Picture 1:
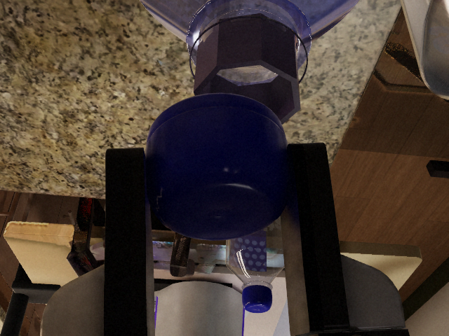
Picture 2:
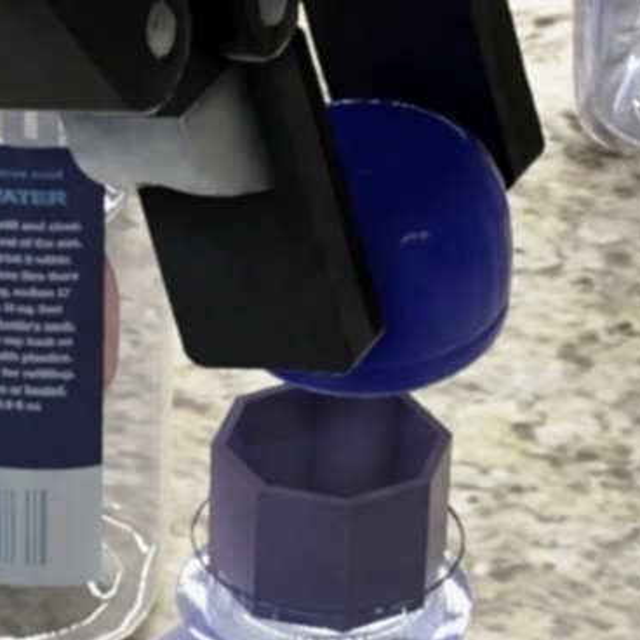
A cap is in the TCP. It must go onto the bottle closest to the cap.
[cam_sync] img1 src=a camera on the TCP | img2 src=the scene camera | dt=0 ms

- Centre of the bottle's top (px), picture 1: (247, 100)
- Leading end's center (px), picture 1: (215, 136)
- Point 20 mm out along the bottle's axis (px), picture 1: (247, 166)
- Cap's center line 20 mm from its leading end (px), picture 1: (220, 211)
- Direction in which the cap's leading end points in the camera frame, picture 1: [-0.06, -0.81, 0.58]
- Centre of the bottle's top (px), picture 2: (331, 439)
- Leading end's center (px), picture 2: (365, 316)
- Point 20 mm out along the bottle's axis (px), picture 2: (338, 282)
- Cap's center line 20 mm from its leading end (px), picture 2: (362, 164)
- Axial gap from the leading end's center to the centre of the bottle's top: 11.8 mm
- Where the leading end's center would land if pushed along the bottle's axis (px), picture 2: (361, 407)
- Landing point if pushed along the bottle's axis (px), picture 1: (217, 99)
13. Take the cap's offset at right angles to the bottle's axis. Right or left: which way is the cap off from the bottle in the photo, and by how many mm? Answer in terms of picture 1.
Left, 7.3 mm
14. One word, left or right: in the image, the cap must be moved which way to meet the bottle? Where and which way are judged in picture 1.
right
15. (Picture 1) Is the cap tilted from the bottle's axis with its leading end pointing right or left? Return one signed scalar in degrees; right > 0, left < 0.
-5.6
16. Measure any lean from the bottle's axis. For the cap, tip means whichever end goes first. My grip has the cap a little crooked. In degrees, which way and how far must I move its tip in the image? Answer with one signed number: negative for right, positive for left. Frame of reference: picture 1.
-5.6°
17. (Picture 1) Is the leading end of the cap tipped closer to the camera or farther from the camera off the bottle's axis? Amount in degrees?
Closer, 0.6°
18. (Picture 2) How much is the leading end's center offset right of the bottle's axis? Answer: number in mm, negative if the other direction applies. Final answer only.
3.1
